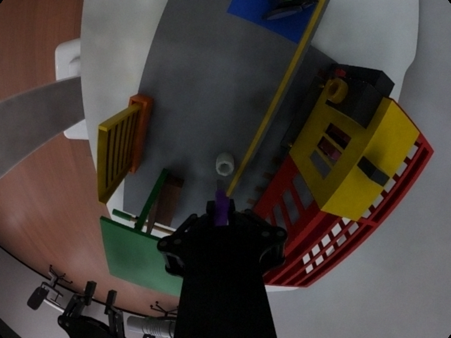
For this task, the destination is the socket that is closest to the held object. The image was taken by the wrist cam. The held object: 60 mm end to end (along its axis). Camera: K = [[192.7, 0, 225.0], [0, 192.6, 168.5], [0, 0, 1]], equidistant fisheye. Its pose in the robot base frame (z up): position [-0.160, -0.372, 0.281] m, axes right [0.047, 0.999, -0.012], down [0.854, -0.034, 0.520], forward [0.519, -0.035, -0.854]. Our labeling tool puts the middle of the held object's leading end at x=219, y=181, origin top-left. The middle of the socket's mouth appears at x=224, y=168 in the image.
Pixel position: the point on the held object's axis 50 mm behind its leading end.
x=221, y=210
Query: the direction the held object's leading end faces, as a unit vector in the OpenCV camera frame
[-0.05, -0.50, 0.86]
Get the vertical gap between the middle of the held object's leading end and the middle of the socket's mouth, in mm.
28.1 mm
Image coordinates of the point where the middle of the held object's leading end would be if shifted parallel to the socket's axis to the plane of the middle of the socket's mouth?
x=220, y=168
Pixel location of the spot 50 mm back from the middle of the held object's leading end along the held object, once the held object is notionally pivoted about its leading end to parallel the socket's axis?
x=218, y=211
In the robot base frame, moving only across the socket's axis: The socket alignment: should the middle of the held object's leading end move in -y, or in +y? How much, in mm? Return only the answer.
+y, 5.4 mm
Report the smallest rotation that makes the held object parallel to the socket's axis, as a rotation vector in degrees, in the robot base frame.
[3, 1, 0]
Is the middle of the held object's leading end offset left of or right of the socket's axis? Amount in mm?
Left, 5.3 mm
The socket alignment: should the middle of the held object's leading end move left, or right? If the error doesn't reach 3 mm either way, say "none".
Right
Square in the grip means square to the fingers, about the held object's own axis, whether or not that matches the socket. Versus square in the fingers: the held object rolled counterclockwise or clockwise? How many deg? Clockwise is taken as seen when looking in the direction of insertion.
Unclear from this view: somewhere between 26° clockwise and 18° counterclockwise. I'd look again from closer, or from another side.
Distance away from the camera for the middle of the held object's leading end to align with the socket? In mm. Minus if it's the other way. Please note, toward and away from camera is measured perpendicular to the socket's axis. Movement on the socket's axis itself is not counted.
-0.9
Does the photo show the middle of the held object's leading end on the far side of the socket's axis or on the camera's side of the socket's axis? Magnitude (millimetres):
Far side, 0.9 mm
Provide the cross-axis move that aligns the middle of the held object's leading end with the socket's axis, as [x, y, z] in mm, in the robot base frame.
[-0.4, 5.4, 0.0]
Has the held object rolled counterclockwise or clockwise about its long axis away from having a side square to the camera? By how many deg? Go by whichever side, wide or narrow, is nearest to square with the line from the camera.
Hard to tell from this view: somewhere between 13° clockwise and 31° counterclockwise. I'd look again from closer, or from another side.
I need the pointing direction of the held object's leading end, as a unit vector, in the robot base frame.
[0.01, -0.06, -1.00]
